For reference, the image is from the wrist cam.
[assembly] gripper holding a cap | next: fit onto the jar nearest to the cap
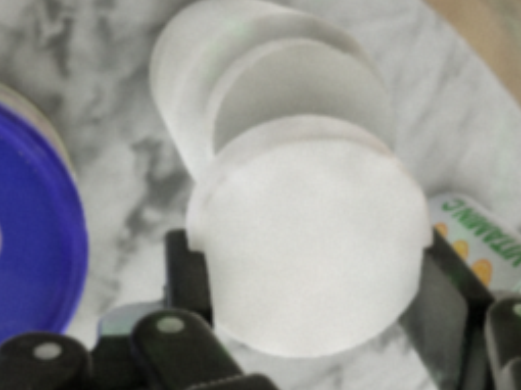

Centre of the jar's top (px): [307, 139]
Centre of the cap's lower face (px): [302, 225]
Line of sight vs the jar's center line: 20°
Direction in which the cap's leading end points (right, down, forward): [-0.04, -0.48, 0.87]
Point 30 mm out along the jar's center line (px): [351, 178]
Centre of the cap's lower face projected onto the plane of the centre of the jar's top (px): [287, 206]
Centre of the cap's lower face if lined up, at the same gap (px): [324, 154]
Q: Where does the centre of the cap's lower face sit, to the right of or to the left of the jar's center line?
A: Left
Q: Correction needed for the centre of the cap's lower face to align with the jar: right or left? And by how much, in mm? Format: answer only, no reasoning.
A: Right, 3.7 mm
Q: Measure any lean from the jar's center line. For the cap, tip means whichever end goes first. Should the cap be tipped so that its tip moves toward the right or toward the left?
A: Its tip should move toward the left.
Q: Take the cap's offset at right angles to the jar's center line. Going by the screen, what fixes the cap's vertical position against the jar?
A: Bring it higher
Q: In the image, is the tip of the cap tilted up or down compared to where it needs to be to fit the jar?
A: up
